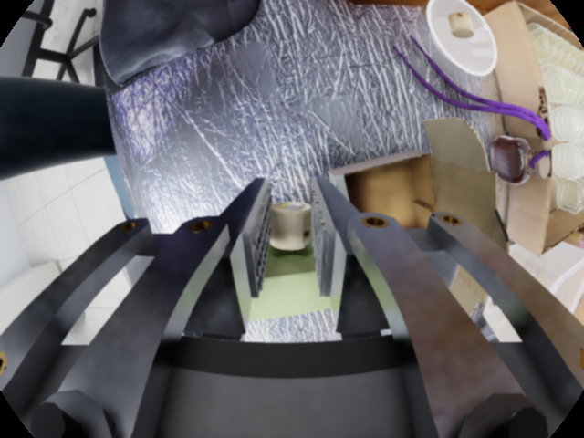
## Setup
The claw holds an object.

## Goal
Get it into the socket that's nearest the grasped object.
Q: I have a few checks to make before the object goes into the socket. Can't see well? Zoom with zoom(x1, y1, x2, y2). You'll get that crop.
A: zoom(230, 200, 330, 300)
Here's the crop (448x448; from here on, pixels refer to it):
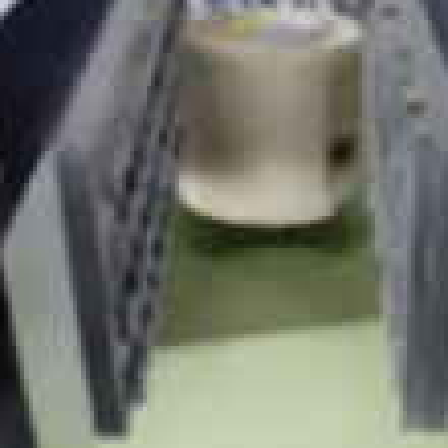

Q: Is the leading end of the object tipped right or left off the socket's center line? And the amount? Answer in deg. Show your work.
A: Leading end at [271, 189]
10 mm back along its center line: [270, 94]
If it were straight, that would be at [268, 95]
The difference has a component of 2.7 px right
At about 10.35 px/mm, that's 2.7 / 10.35 = 0.3 mm
Its rear end leans asin(0.3 / 10) = 2° that way, so its leading end points left
Answer: 2° left

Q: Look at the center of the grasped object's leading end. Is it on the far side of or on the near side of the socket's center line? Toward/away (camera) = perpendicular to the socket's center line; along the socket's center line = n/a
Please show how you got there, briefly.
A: Leading end at [271, 189], socket at [272, 215]
Gap along the axis ≈ 5.5 mm
Pushed straight in, it lands at [273, 239]
Its miss has a component of 23.6 px to the near side
Scale that way ≈ 4.2 px/mm
Offset = 23.6 / 4.2 = 5.6 mm
Answer: near side

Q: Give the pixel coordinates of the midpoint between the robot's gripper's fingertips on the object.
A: [271, 14]

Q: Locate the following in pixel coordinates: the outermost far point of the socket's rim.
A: [271, 173]

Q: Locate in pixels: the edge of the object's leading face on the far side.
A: [270, 155]

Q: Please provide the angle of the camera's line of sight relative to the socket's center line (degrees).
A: 65

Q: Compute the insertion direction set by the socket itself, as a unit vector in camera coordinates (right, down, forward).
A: [0.03, 0.95, 0.31]

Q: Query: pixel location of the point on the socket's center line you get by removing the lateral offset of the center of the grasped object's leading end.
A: [271, 168]
